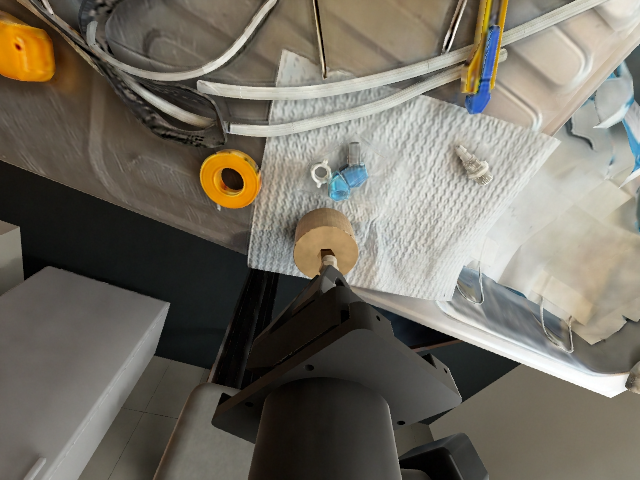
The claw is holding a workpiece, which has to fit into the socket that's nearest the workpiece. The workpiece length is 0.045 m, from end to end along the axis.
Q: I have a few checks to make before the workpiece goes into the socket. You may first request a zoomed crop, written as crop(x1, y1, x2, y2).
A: crop(270, 190, 370, 290)
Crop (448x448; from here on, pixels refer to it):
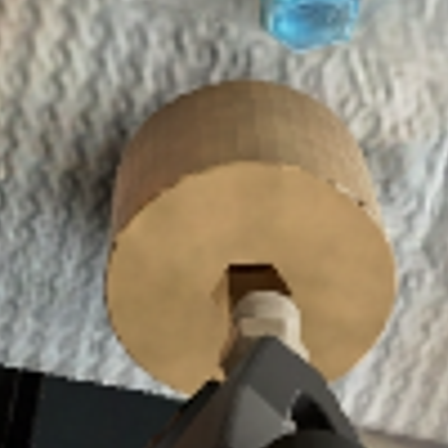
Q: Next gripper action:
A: Tilt the workpiece's back end 6 degrees to the right and 3 degrees away from the viewer, pivoting on its leading end. Shift the workpiece 0.0026 m to the left and 0.0054 m away from the viewer. Then slide it straight in.
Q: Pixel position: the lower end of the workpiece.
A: (265, 318)
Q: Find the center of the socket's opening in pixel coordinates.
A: (251, 294)
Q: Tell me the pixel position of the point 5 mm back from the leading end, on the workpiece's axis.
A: (264, 332)
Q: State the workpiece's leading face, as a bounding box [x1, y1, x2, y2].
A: [232, 289, 299, 346]
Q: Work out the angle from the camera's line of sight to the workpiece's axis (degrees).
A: 33 degrees
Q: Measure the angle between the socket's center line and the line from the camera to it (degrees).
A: 34 degrees
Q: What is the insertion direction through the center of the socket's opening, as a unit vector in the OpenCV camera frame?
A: [-0.03, -0.51, 0.86]
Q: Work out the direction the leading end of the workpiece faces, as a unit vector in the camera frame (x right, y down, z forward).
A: [0.07, -0.46, 0.88]
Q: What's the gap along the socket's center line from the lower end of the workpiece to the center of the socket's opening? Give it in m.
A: 0.0169 m
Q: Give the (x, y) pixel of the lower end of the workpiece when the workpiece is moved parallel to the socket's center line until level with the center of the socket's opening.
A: (260, 271)
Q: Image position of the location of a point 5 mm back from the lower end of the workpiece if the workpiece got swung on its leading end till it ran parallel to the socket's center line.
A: (267, 333)
